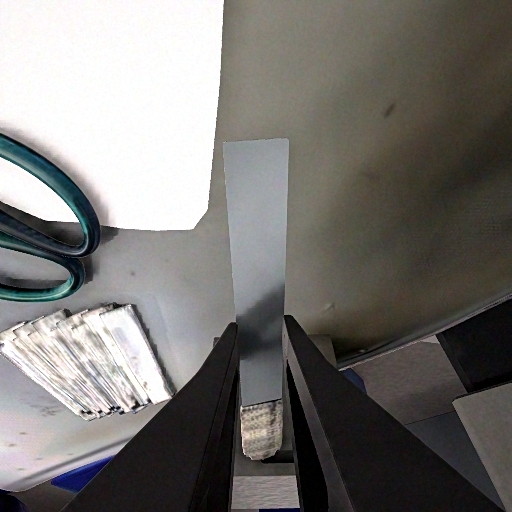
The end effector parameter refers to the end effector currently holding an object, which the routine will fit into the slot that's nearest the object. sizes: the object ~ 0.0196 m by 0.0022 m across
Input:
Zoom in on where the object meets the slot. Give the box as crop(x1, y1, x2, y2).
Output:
crop(170, 350, 310, 490)
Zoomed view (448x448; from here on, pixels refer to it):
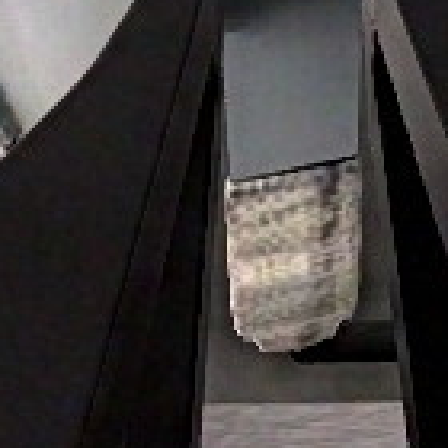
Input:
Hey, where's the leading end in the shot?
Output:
[297, 341]
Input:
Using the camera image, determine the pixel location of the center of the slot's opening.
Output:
[362, 341]
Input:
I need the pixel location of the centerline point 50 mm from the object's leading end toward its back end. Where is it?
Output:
[292, 136]
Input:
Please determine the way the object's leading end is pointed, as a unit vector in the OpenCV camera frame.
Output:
[0.02, 0.86, 0.51]
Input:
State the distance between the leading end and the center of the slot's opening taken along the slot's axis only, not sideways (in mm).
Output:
0.5 mm
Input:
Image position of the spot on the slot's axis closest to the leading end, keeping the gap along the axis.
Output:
[362, 340]
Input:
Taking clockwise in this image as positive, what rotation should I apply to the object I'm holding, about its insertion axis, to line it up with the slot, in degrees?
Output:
+12°
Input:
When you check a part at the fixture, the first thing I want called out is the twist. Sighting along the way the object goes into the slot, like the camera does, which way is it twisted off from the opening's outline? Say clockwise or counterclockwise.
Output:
counterclockwise
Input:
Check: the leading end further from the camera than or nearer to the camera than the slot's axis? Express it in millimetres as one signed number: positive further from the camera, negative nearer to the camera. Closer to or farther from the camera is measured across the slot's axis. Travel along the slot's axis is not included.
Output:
-0.4
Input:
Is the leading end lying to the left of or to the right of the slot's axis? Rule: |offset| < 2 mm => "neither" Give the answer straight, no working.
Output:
Left
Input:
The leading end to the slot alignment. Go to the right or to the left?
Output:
Right
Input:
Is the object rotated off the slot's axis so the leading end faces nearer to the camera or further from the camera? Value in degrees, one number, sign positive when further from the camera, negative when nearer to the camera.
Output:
-8
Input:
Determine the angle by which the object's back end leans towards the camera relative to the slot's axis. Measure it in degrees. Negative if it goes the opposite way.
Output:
-8
